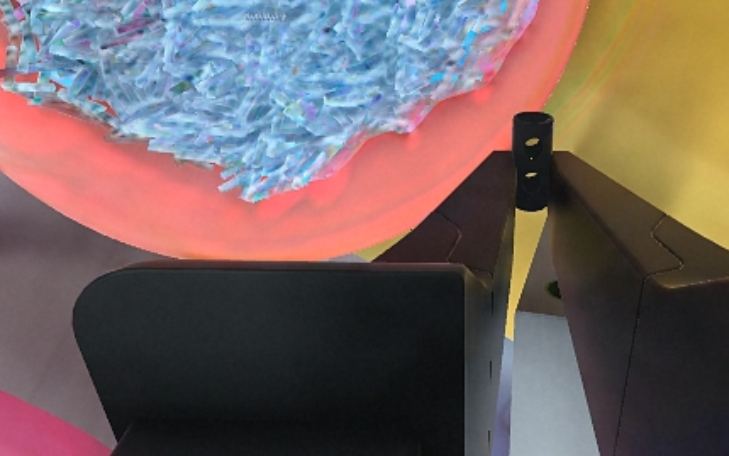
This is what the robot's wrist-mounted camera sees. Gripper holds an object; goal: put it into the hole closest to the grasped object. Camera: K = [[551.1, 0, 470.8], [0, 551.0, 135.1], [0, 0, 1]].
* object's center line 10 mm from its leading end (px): [531, 158]
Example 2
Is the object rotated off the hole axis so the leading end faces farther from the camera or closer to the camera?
farther
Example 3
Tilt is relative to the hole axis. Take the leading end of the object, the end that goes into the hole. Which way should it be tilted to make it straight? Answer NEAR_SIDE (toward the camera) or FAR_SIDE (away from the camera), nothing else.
NEAR_SIDE
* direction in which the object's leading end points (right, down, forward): [0.00, 0.93, 0.36]
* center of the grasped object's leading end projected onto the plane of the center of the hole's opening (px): [525, 296]
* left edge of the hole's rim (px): [547, 288]
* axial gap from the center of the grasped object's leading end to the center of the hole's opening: 2.0 cm
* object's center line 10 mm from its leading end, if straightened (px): [531, 155]
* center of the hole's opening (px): [569, 290]
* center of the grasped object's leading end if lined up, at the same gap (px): [574, 200]
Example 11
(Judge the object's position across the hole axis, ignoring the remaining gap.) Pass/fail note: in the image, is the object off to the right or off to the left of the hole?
Off to the left
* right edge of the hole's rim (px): [591, 292]
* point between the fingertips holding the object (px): [524, 175]
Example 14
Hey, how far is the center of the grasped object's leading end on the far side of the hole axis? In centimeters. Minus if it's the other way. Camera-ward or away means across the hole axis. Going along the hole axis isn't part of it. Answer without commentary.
-0.5
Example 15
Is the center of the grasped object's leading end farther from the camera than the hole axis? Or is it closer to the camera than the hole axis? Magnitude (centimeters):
0.5 cm closer
